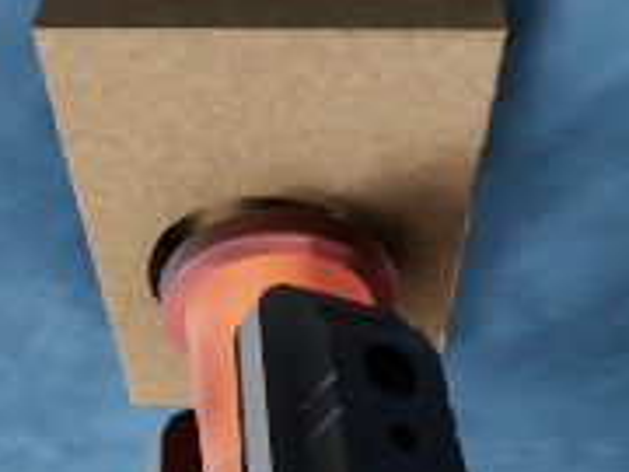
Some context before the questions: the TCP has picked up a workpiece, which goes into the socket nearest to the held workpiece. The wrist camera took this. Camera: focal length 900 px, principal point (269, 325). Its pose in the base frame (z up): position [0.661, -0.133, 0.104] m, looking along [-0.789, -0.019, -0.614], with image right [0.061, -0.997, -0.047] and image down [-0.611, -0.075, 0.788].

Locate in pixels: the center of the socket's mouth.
(268, 284)
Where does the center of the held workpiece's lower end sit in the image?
(277, 288)
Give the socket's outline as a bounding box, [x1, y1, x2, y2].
[147, 196, 390, 355]
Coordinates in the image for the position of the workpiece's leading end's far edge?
(273, 356)
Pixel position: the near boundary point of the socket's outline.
(273, 196)
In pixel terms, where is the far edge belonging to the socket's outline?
(264, 355)
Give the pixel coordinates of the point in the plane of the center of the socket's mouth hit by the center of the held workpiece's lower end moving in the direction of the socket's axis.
(278, 269)
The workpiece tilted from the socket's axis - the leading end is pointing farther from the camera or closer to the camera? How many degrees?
closer, 1°
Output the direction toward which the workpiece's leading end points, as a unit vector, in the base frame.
[0.01, 0.09, -1.00]
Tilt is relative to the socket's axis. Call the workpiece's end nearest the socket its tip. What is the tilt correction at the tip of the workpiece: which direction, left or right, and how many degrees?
Right, 5°
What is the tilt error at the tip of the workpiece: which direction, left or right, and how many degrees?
Left, 5°
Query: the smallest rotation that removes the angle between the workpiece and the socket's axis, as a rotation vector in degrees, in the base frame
[-5, 1, 0]
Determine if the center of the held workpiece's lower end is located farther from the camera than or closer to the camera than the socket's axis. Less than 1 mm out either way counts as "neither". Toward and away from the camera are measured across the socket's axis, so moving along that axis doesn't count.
closer
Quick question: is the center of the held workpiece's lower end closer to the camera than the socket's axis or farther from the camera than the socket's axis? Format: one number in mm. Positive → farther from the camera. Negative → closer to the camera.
-3.4
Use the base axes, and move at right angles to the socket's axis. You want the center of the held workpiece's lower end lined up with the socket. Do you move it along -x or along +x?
-x
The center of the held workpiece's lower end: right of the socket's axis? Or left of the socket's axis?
right
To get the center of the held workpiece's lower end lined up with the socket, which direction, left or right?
left
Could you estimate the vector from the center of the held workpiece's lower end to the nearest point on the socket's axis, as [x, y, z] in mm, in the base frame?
[-3.4, 1.3, 0.0]
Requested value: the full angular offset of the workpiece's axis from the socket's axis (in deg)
5°
